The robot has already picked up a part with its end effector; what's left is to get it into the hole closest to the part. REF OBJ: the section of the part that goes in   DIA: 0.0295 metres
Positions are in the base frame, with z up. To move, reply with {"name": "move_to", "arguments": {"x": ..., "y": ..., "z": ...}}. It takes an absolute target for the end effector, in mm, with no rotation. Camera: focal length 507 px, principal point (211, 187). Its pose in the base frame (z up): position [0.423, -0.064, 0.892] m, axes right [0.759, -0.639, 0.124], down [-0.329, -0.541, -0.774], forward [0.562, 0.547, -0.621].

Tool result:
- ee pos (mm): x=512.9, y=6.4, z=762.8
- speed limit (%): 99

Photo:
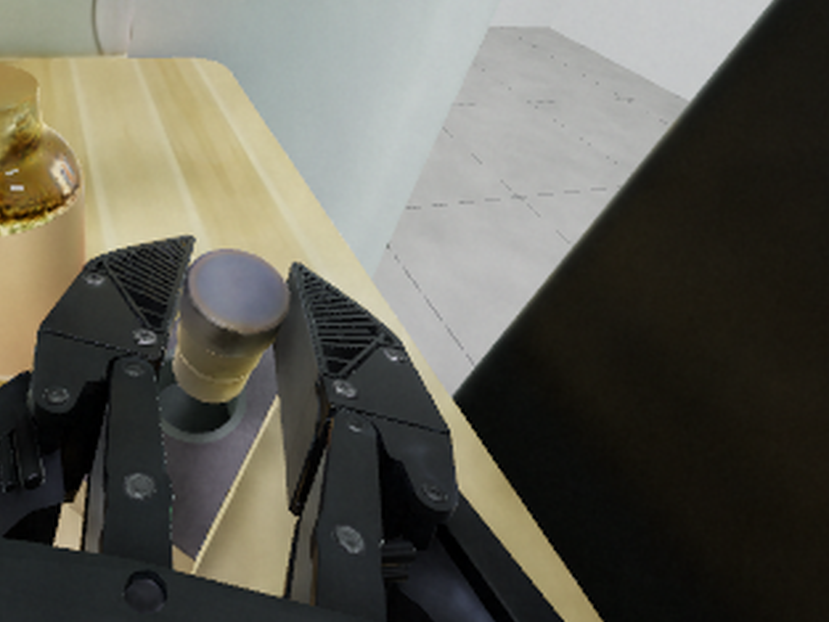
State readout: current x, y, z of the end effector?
x=512.9, y=6.4, z=762.8
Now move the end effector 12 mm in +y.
{"name": "move_to", "arguments": {"x": 512.9, "y": 18.4, "z": 762.8}}
